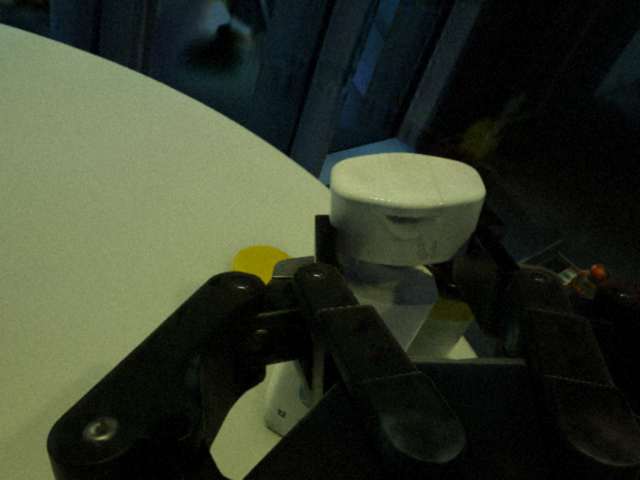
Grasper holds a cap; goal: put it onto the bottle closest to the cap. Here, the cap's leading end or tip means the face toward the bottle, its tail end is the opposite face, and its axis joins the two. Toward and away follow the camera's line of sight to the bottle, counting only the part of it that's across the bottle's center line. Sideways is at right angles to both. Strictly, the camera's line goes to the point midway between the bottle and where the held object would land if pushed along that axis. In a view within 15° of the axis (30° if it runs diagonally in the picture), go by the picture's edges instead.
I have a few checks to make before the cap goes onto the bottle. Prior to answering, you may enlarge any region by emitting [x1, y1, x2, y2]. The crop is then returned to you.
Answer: [320, 150, 510, 340]
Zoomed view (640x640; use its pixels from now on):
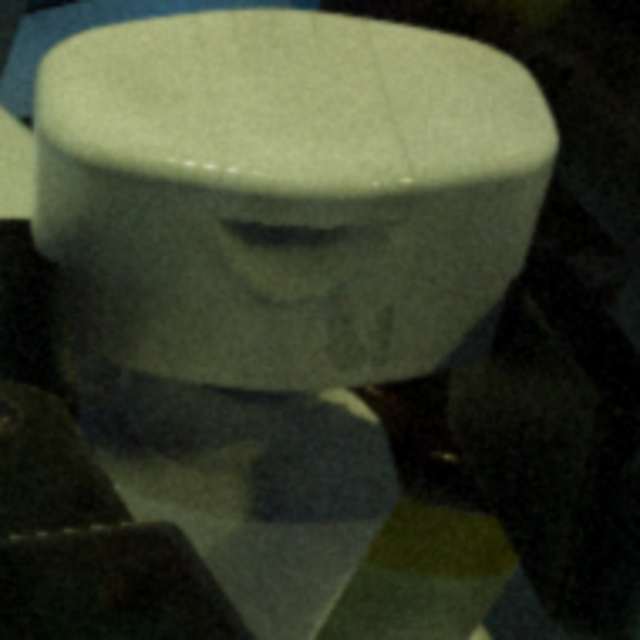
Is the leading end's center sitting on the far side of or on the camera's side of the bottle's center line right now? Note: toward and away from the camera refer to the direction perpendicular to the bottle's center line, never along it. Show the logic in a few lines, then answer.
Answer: Leading end at [262, 289], bottle at [231, 341]
Gap along the axis ≈ 9.3 mm
Pushed straight on, it lands at [229, 359]
Its miss has a component of 17.2 px towards the camera
Scale that way ≈ 5.52 px/mm
Offset = 17.2 / 5.52 = 3.1 mm
So: camera's side
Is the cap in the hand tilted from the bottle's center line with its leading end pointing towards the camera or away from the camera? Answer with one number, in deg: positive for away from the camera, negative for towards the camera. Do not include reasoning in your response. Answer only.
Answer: 7
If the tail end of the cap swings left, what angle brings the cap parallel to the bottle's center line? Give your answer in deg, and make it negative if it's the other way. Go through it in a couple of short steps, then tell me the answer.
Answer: Leading end at [262, 289]
20 mm back along its center line: [290, 118]
If it were straight, that would be at [343, 122]
The difference has a component of 49.2 px left
At about 11.04 px/mm, that's 49.2 / 11.04 = 4.5 mm
Its tail end leans asin(4.5 / 20) = 13° that way, so its leading end points right
So: -13
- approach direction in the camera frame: [-0.28, 0.76, 0.59]
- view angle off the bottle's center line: 56°
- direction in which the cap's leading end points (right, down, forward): [-0.03, 0.77, 0.64]
